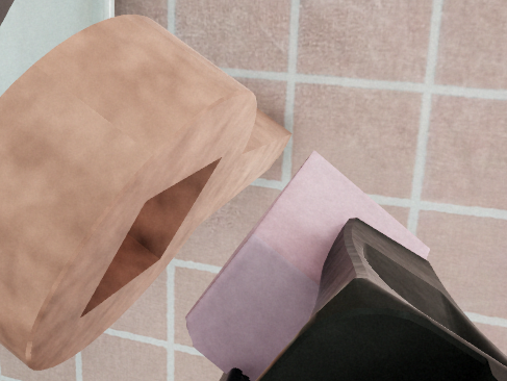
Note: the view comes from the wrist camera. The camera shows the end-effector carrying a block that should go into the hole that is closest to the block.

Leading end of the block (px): [245, 238]
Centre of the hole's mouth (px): [154, 233]
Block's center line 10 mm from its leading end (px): [282, 267]
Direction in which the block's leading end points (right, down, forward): [-0.79, -0.61, 0.01]
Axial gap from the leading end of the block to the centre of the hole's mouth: 20 mm
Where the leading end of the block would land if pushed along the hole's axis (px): [172, 183]

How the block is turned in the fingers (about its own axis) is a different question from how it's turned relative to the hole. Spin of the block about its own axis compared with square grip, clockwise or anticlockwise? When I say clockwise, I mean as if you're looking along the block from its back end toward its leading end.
Anticlockwise

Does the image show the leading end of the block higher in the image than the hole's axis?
Yes

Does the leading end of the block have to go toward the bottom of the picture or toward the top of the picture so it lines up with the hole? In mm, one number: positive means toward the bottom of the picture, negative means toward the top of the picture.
12

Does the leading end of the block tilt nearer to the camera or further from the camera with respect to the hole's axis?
Nearer

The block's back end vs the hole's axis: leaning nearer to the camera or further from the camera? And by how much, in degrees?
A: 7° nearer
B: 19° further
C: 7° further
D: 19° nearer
C

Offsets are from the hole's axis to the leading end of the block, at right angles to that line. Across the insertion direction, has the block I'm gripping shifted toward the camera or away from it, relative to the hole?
It has shifted toward the camera.

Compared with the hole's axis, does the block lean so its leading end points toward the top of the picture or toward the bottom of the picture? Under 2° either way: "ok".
ok

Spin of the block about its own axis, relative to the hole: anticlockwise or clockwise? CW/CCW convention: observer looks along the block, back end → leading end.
Anticlockwise
